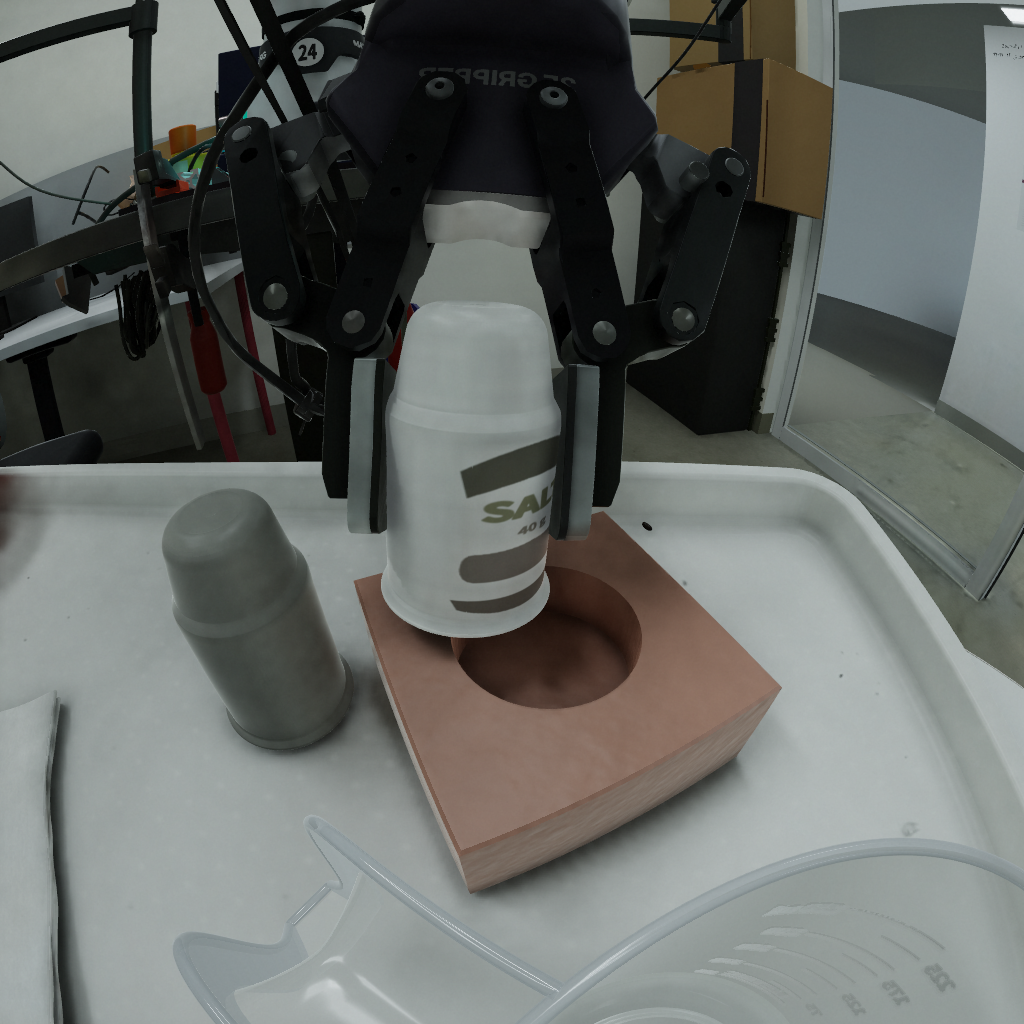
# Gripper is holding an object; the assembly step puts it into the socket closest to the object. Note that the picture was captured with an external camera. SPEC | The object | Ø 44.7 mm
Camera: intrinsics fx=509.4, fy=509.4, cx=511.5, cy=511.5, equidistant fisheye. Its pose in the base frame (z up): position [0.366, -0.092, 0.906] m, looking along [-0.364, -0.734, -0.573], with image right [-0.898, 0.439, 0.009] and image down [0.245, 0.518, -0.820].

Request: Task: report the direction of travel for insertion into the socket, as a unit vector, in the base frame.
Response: [0.00, 0.00, -1.00]
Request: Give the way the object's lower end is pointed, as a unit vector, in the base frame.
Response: [0.11, 0.08, -0.99]
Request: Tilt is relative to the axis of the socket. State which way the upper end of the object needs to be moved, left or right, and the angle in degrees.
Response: Left, 4 degrees
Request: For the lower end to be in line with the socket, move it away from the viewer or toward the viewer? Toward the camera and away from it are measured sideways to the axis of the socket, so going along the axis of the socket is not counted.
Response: Toward
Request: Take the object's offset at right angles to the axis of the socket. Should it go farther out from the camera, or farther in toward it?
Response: Farther in toward the camera, 11.5 mm.
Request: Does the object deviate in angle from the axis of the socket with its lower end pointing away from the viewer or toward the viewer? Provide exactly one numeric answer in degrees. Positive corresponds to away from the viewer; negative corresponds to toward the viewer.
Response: -7
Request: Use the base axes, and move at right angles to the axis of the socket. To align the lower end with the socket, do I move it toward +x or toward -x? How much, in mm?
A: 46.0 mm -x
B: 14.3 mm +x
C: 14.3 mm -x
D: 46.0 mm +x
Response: C
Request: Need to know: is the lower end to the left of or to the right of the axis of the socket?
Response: Left
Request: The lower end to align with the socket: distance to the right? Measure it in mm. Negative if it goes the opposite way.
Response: 21.3
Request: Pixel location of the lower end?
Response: [465, 586]
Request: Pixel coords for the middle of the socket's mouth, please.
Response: [547, 628]
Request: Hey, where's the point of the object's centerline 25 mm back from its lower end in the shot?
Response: [468, 503]
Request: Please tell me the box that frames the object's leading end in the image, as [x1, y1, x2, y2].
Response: [383, 544, 547, 642]
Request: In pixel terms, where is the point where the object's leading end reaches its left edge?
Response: [384, 581]
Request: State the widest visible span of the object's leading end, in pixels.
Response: 164
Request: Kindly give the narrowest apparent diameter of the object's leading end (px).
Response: 98
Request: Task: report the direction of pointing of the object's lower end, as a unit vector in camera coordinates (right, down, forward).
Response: [-0.08, 0.88, 0.46]
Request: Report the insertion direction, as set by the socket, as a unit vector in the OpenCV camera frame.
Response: [-0.01, 0.82, 0.57]
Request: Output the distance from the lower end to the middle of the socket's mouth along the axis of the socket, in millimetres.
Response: 3.8
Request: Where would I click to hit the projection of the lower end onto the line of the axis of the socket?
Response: [547, 618]
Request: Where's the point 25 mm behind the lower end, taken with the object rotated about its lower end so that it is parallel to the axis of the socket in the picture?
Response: [460, 509]
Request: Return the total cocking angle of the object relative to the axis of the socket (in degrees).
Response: 8
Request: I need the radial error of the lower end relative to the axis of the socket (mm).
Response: 24.2
